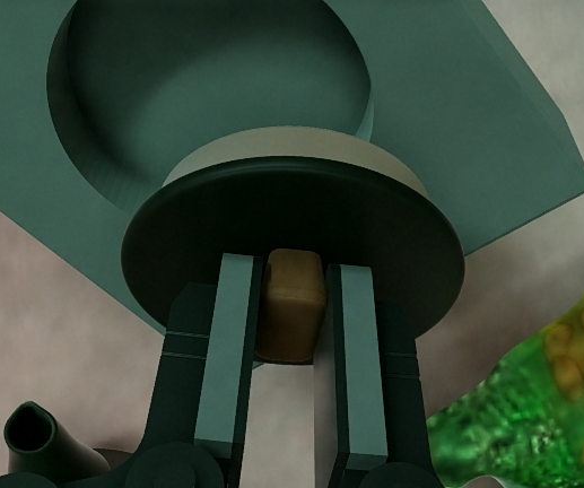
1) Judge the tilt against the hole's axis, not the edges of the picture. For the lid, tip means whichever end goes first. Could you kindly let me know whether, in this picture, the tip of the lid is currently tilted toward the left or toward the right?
The tip is tilted toward the left.

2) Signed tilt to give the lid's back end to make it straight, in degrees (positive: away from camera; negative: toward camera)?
-12°

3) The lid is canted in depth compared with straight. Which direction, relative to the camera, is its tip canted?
Toward the camera

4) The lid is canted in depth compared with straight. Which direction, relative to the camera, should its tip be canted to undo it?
Away from the camera

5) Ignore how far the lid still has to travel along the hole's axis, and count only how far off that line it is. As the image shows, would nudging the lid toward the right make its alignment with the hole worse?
Yes

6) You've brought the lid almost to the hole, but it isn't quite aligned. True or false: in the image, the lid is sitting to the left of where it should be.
False

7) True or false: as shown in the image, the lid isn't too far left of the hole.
True

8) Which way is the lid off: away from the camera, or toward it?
away

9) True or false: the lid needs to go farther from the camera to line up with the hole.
False
